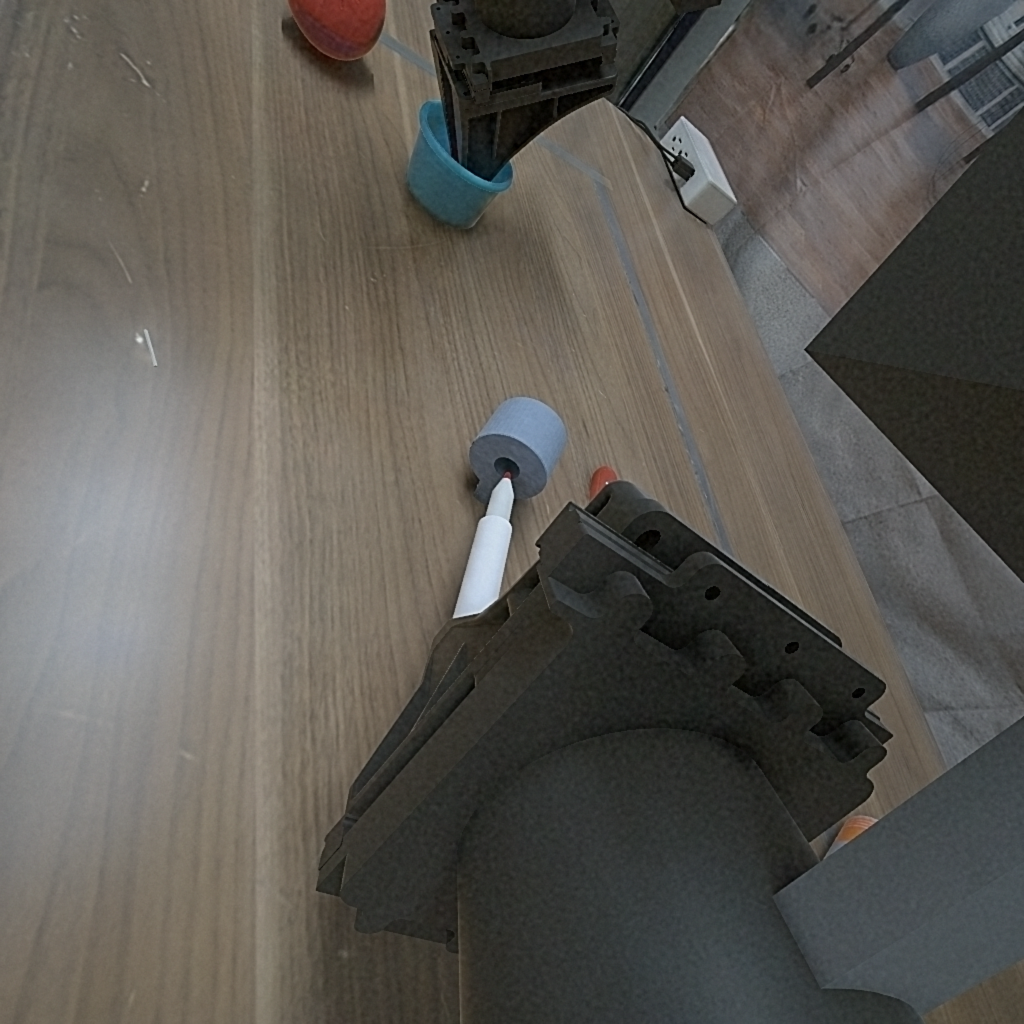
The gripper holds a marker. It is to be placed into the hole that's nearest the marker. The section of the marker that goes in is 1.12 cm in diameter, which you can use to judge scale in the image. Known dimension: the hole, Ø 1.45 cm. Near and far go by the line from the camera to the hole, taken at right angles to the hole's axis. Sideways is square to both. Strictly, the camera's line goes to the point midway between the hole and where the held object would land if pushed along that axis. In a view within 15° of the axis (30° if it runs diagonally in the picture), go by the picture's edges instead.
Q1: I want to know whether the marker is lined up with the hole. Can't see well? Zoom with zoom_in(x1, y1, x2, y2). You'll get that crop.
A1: zoom_in(450, 440, 550, 540)
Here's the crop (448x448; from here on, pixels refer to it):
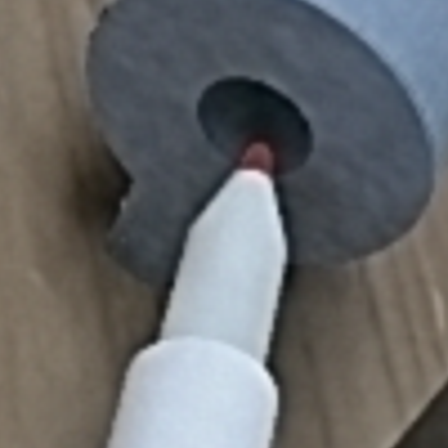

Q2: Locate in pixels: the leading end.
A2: (260, 145)

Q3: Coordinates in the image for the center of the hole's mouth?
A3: (254, 126)

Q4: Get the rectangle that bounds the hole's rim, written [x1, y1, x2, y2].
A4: [197, 77, 312, 175]

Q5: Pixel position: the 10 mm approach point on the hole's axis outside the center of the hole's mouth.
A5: (221, 182)

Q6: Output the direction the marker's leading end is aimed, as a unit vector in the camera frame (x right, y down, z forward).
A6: [0.15, -0.71, 0.68]

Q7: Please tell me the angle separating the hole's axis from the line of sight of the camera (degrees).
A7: 47

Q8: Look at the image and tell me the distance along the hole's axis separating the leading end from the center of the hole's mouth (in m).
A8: 0.0021

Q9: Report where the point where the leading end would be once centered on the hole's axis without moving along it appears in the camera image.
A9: (247, 138)

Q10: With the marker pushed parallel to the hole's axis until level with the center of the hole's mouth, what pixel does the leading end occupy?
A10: (267, 133)

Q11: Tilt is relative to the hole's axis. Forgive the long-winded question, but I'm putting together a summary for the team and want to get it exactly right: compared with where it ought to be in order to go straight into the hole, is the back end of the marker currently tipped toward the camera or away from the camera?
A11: Toward

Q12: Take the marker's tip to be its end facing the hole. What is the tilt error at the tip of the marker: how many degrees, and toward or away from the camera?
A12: 7° away from the camera

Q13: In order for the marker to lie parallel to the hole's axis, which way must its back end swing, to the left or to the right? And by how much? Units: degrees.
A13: 12° left

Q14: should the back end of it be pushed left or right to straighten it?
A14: left

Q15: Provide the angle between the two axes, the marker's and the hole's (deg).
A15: 13

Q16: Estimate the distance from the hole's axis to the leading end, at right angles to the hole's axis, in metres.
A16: 0.0017
